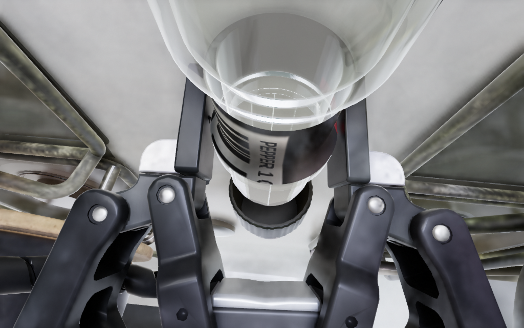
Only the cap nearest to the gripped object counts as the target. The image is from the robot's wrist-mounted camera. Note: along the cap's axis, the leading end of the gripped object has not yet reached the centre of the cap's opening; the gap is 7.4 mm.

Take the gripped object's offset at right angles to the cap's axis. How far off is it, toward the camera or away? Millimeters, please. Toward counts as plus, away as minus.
-6 mm
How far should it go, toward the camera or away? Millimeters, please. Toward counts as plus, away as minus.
+6 mm
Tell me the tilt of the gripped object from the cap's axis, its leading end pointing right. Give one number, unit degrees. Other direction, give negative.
-1.3
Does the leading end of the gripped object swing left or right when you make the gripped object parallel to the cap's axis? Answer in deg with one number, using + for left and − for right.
-1.3
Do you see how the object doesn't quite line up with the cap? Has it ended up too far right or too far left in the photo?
It's ended up too far left.
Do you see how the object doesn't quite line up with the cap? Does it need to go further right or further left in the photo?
It needs to go further right.
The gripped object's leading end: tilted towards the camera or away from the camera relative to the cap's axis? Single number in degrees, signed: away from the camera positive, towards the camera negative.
5.7
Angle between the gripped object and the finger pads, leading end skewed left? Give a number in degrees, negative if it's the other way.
-1.1
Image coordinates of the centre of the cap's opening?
(270, 186)
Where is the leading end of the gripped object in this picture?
(269, 169)
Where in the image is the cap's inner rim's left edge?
(232, 184)
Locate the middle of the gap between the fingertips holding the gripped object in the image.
(274, 76)
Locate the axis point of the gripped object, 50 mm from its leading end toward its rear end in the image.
(275, 110)
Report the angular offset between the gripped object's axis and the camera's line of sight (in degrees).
21.6°
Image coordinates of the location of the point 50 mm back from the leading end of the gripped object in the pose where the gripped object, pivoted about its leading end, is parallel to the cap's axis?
(272, 97)
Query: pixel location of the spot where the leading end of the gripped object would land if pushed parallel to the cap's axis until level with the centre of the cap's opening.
(269, 176)
